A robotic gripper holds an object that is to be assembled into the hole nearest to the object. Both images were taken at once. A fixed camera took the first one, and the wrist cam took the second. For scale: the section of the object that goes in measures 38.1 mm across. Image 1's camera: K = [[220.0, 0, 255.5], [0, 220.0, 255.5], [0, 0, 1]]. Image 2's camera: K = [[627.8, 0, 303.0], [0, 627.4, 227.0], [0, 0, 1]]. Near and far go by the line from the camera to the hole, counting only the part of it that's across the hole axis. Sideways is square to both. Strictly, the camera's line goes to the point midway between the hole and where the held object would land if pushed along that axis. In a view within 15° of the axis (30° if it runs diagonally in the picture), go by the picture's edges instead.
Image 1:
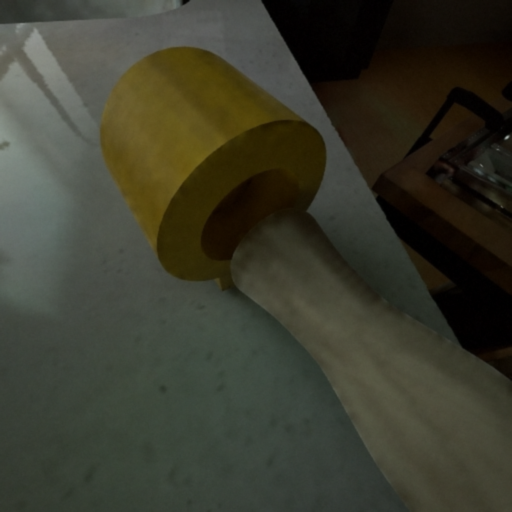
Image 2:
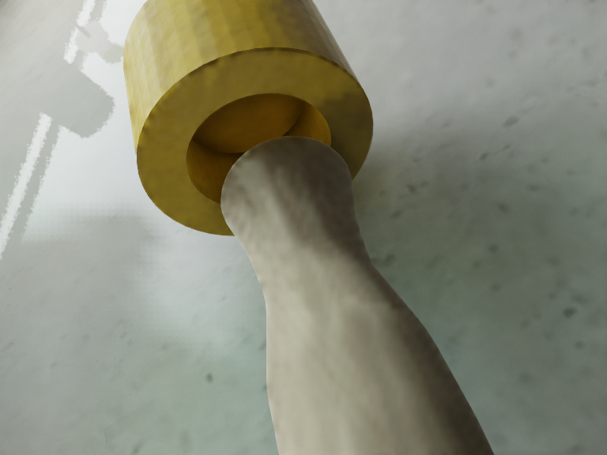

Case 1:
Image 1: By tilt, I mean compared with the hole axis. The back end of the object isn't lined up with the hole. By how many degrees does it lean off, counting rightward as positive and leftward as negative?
+4°

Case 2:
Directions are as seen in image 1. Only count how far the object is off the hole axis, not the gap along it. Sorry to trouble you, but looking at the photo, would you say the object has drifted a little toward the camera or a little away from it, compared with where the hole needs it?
away

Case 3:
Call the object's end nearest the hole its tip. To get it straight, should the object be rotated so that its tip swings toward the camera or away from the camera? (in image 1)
Toward the camera

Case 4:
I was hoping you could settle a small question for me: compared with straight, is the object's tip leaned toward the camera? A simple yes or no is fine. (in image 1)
No
